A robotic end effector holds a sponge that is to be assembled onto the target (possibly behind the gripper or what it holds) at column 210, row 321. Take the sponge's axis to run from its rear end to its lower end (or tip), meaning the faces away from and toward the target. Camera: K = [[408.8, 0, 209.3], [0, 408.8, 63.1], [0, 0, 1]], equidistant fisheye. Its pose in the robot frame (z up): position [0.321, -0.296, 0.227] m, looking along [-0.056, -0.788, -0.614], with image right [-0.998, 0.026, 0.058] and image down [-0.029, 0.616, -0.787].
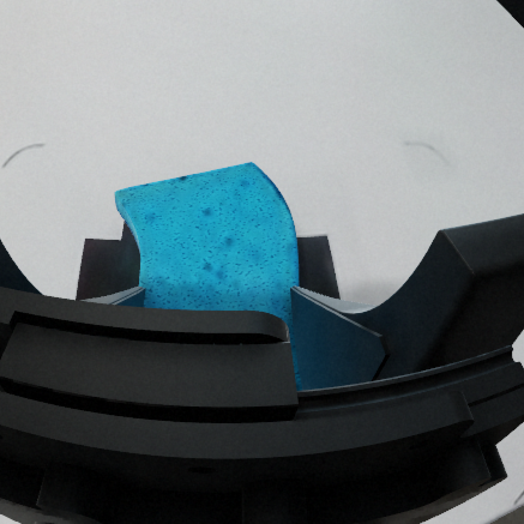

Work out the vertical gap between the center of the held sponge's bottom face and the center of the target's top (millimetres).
60.5
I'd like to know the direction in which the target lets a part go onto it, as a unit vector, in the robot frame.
[0.00, 0.00, -1.00]
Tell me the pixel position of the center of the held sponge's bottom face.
(215, 301)
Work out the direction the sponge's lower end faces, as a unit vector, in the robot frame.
[0.01, 0.00, -1.00]
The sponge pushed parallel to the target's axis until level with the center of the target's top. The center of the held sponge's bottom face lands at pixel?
(207, 335)
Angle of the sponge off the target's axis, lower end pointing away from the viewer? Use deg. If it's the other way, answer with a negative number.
-0.2
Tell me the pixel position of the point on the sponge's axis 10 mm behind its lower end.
(217, 293)
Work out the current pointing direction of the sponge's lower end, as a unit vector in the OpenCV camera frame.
[-0.07, 0.79, 0.61]
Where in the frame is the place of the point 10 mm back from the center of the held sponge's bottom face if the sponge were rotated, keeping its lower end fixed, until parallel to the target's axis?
(217, 293)
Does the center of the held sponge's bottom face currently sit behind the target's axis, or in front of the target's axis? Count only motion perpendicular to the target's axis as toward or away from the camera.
in front
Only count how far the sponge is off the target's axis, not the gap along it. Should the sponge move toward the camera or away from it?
away
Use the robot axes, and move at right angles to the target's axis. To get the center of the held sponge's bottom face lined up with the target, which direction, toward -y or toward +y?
-y
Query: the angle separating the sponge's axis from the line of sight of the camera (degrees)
19.3
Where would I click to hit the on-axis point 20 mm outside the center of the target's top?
(213, 311)
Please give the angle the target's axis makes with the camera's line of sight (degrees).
16.3
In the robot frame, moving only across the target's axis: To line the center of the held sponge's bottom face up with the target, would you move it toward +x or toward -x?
-x
